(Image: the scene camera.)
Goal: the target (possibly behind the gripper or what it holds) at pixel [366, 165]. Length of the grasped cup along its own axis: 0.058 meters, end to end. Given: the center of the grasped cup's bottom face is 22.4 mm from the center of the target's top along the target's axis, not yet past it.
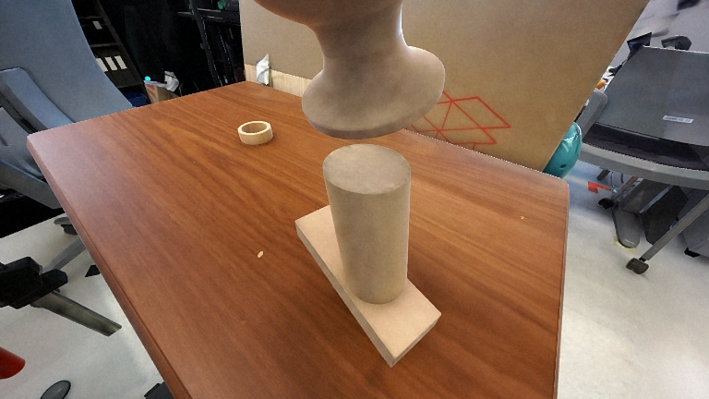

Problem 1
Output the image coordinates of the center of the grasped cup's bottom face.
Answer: (371, 95)
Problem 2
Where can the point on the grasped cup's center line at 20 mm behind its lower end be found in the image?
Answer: (356, 16)
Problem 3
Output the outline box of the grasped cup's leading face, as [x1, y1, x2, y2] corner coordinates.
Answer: [307, 59, 443, 142]
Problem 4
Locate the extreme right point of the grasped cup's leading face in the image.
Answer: (443, 82)
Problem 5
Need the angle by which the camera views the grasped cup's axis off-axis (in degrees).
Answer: 60°
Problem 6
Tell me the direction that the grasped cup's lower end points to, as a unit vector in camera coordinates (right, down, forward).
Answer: [0.23, 0.57, 0.79]
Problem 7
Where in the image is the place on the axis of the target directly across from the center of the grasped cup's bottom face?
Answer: (370, 99)
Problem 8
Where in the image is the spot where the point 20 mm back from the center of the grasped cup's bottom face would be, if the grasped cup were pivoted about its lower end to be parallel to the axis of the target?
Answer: (376, 9)
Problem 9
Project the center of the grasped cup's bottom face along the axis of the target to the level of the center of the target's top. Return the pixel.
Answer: (366, 159)
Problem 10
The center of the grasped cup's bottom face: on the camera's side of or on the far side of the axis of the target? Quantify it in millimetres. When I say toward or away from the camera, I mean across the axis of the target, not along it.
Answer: Far side, 3.9 mm
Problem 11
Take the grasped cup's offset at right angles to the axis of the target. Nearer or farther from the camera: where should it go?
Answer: nearer
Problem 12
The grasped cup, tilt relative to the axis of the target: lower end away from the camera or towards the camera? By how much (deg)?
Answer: Away, 13°
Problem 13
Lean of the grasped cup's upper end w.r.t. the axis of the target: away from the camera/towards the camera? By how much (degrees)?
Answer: Towards, 13°
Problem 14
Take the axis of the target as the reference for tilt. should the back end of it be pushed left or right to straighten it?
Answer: right
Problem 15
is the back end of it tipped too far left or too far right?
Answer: left
